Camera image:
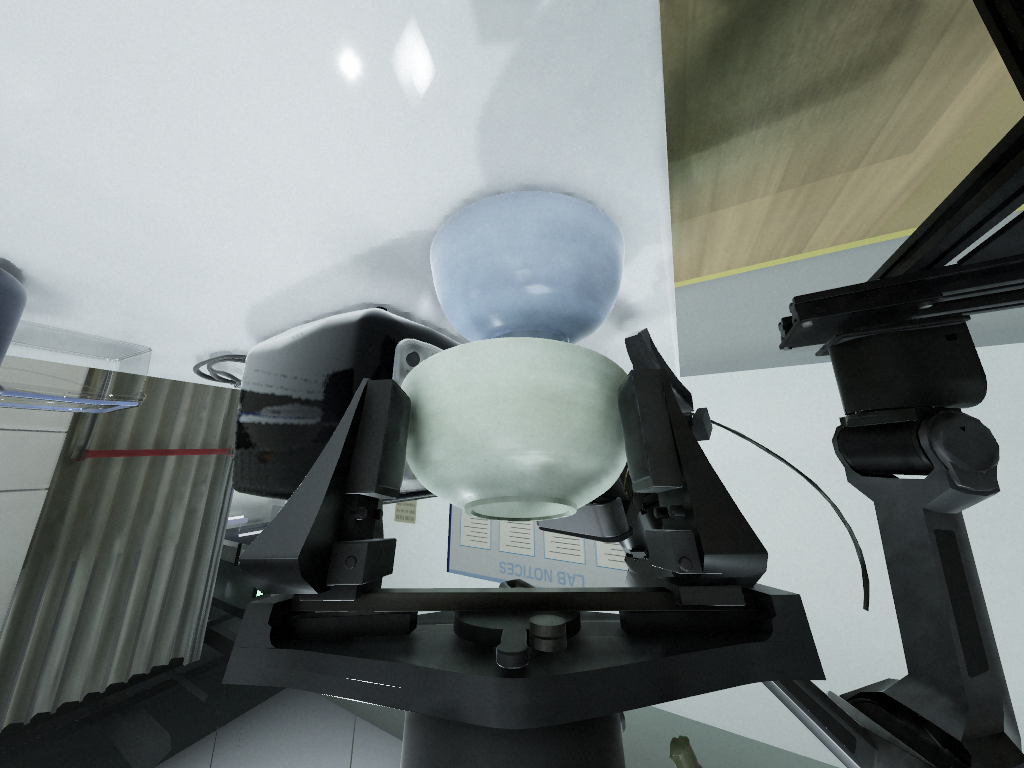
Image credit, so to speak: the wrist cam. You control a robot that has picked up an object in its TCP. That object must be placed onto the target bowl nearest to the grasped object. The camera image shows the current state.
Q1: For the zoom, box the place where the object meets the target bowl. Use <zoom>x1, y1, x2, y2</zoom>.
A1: <zoom>290, 250, 670, 630</zoom>
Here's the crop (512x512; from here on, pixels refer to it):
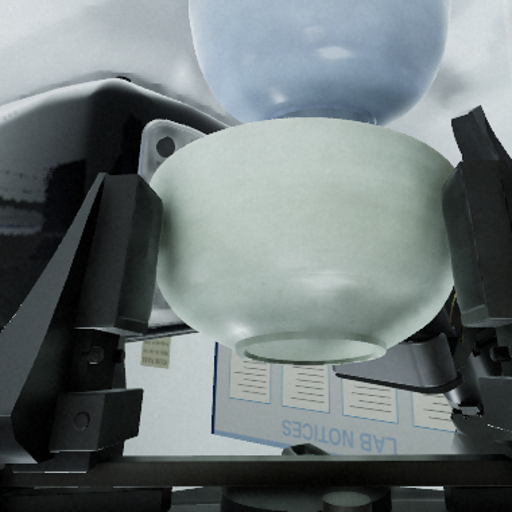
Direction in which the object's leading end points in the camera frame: [-0.01, -0.84, 0.54]
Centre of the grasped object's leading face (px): (305, 215)
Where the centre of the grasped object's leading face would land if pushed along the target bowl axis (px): (305, 118)

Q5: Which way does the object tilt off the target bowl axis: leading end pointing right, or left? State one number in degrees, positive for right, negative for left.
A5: -1
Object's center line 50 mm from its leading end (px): (308, 335)

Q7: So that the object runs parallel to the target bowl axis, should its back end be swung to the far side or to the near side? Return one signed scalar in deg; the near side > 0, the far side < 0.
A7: -19

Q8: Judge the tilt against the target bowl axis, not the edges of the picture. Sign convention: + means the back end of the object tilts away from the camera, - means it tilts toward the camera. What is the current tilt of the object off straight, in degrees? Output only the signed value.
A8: -19
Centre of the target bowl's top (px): (320, 129)
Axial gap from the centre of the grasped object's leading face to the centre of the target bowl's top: 44.9 mm

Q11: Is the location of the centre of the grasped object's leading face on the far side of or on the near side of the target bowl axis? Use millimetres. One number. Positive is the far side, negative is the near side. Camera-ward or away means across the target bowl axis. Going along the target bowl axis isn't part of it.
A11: -14.4

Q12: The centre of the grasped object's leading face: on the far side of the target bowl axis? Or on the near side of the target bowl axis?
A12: Near side
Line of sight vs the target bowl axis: 70 degrees
